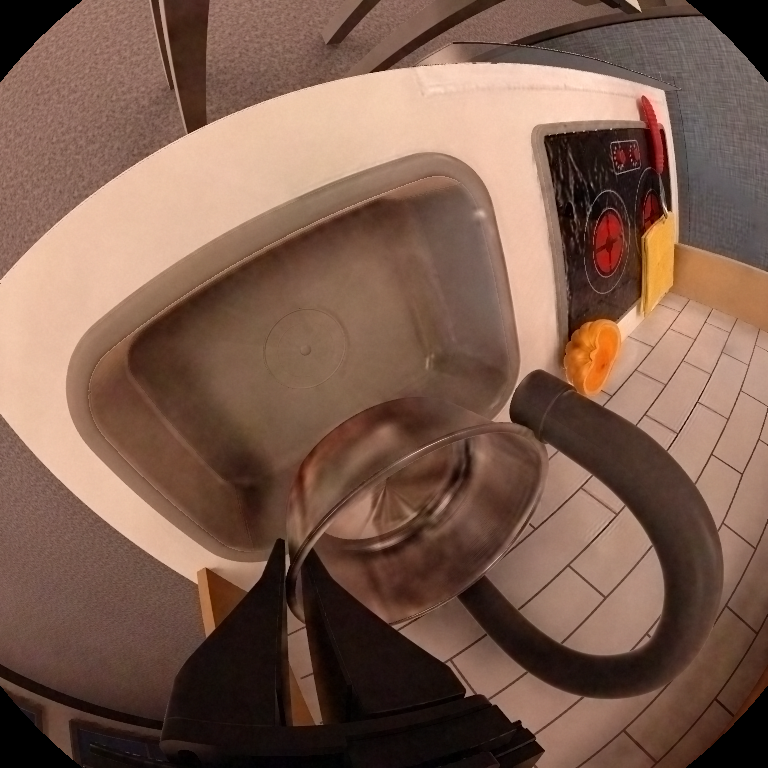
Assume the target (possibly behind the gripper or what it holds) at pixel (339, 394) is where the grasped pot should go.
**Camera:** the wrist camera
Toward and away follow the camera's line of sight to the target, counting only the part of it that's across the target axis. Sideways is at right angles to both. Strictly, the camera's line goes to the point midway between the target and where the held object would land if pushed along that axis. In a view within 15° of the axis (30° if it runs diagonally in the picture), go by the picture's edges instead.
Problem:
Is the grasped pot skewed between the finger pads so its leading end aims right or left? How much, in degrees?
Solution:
left, 13 degrees

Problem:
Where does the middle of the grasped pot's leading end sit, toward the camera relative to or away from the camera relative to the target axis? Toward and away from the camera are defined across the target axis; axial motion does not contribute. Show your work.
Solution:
Leading end at [385, 483], target at [339, 394]
Gap along the axis ≈ 34.6 mm
Pushed straight in, it lands at [357, 444]
Its miss has a component of 51.0 px away from the camera
Scale that way ≈ 1.49 px/mm
Offset = 51.0 / 1.49 = 34.2 mm
So: away

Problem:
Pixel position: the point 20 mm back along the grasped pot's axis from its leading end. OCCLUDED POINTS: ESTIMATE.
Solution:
[405, 510]

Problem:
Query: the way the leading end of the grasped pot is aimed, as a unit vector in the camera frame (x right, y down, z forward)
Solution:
[-0.44, -0.41, 0.80]

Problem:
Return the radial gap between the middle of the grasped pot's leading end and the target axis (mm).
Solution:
35.2 mm
